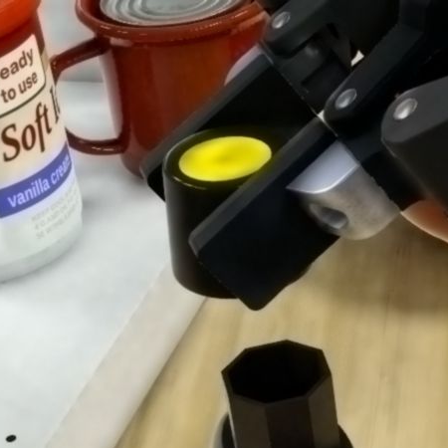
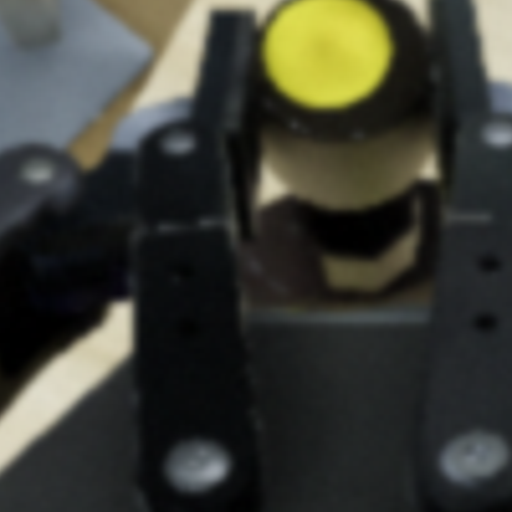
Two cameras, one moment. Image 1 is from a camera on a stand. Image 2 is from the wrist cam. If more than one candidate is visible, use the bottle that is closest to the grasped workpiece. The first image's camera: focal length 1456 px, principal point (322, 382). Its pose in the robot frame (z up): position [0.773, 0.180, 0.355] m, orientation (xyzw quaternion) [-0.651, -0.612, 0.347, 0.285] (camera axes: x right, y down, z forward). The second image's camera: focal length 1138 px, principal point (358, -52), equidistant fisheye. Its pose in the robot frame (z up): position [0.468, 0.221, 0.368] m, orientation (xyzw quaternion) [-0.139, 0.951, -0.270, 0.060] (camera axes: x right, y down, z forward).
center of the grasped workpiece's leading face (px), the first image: (244, 260)
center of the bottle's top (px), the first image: (276, 372)
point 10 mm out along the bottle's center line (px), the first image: (270, 337)
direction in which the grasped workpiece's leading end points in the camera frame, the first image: [0.10, 0.80, 0.59]
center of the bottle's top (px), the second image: (354, 200)
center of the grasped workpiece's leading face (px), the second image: (346, 122)
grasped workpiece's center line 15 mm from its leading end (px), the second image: (343, 86)
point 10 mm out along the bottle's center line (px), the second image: (352, 183)
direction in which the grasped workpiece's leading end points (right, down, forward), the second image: [0.03, 0.52, 0.85]
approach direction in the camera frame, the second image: [0.04, 0.53, 0.85]
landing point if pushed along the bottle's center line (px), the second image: (354, 185)
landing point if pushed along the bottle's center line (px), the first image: (263, 376)
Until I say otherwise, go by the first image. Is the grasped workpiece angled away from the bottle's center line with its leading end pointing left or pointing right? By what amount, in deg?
0°
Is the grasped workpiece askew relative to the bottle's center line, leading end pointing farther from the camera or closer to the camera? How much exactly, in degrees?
1° closer
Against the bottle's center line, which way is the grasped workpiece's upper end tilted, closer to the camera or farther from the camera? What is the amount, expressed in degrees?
1° farther
